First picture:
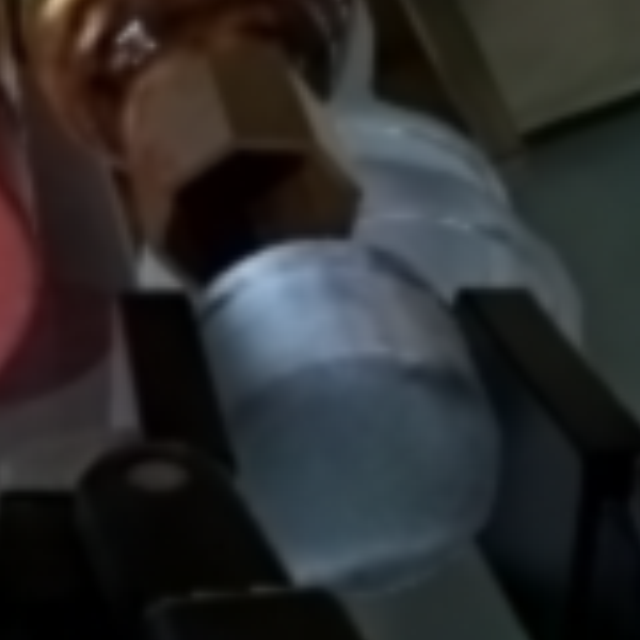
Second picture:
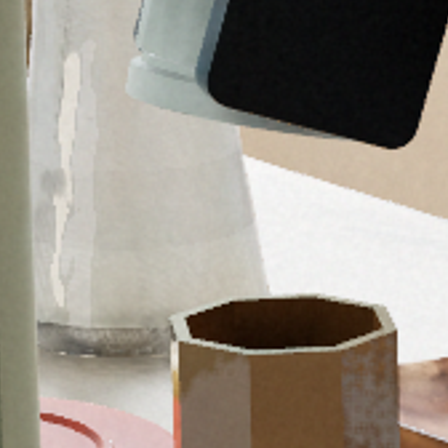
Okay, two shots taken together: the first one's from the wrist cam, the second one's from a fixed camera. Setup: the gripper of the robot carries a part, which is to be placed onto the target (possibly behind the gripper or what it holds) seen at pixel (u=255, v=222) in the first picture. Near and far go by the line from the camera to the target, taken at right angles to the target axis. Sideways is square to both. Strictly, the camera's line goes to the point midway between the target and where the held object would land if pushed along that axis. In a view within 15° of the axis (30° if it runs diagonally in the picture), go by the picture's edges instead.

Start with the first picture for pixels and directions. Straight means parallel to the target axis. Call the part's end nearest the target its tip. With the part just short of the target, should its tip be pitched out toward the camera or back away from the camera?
Out toward the camera

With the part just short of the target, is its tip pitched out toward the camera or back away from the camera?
Back away from the camera

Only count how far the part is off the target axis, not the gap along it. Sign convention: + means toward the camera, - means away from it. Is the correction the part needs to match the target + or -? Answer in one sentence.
The correction is +.

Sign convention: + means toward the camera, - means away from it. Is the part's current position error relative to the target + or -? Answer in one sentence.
The error is -.

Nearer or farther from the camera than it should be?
farther

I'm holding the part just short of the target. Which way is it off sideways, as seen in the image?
Right.

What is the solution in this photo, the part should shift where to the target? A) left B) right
A
